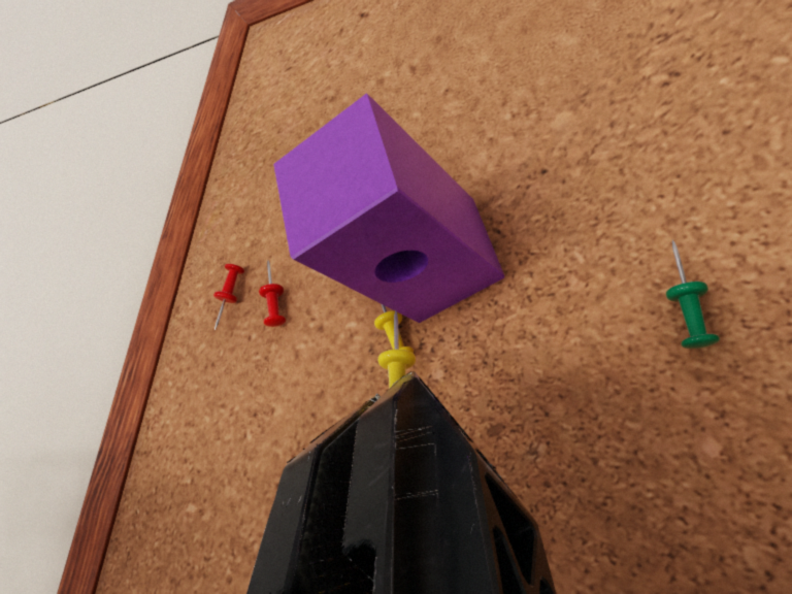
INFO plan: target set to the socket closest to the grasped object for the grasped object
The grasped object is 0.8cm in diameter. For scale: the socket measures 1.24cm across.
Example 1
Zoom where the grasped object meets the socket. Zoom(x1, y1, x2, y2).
zoom(300, 230, 480, 410)
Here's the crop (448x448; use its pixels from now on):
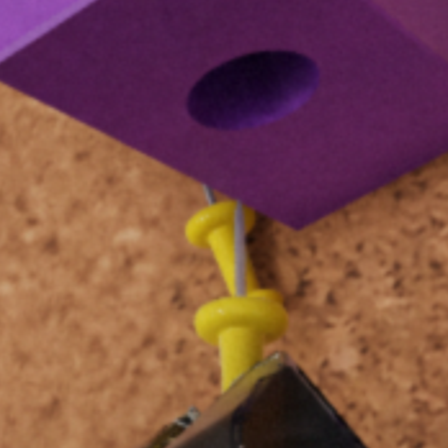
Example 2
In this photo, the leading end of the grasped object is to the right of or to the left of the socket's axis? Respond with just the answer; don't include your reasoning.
Left
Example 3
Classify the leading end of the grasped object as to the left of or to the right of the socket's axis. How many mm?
Left, 4.0 mm
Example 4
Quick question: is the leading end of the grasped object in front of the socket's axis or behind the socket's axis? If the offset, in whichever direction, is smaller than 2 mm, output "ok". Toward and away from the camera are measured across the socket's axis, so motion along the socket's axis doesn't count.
Behind
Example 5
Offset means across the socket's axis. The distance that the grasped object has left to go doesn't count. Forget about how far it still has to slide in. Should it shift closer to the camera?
Yes
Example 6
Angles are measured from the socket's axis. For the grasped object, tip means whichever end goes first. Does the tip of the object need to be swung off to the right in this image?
No.
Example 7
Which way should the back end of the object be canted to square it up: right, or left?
It should be canted right.
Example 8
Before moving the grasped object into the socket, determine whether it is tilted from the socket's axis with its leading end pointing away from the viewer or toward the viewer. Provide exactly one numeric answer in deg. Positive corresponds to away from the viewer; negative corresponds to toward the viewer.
2
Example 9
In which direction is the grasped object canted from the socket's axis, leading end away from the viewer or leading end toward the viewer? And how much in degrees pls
Away, 2°
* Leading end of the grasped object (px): (238, 198)
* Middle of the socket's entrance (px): (253, 91)
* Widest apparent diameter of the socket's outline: 137 px
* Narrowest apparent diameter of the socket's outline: 72 px
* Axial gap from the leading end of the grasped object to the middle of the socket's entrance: 8.6 mm
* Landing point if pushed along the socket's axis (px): (216, 119)
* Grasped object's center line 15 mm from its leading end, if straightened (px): (281, 350)
